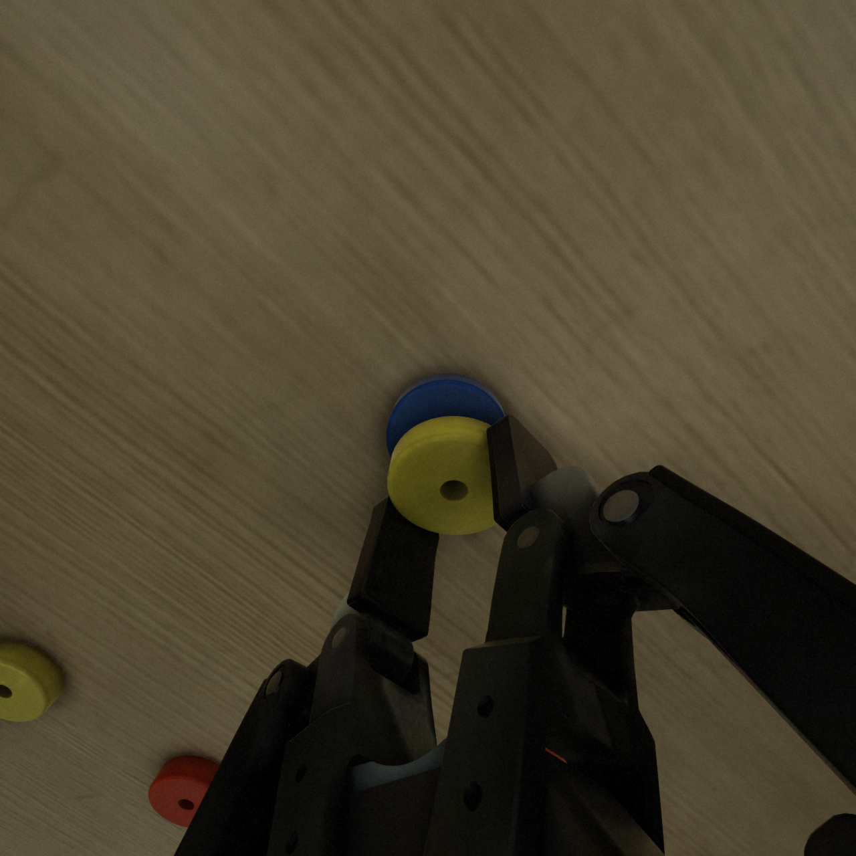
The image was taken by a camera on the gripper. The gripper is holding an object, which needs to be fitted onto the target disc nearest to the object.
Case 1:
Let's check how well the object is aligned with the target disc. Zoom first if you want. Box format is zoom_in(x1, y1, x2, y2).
zoom_in(290, 290, 590, 590)
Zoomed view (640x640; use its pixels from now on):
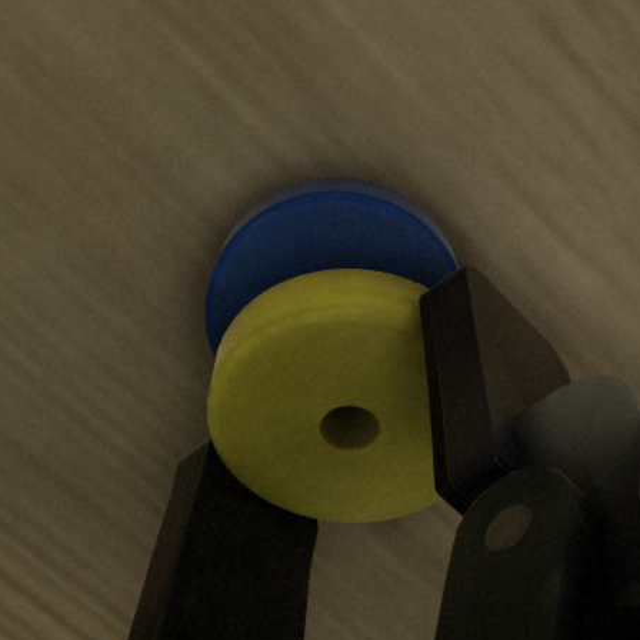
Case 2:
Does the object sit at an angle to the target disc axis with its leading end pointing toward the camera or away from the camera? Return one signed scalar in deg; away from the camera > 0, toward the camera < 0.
-15
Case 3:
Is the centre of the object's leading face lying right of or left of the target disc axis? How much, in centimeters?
0.25 cm right
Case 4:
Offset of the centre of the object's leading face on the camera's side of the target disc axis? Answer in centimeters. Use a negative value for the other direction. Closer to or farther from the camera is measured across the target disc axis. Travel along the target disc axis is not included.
-0.53
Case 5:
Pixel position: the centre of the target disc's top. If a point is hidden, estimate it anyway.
[334, 321]
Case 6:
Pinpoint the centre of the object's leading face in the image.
[349, 377]
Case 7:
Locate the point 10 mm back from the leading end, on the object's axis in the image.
[348, 427]
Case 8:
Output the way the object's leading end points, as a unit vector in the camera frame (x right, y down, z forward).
[0.06, -0.58, 0.82]
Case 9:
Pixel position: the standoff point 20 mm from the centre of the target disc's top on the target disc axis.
[329, 382]
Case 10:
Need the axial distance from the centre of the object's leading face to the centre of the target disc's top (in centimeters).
0.67
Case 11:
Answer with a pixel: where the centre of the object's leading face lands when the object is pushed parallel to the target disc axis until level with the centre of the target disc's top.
[350, 357]
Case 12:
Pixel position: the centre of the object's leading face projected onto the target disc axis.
[333, 340]
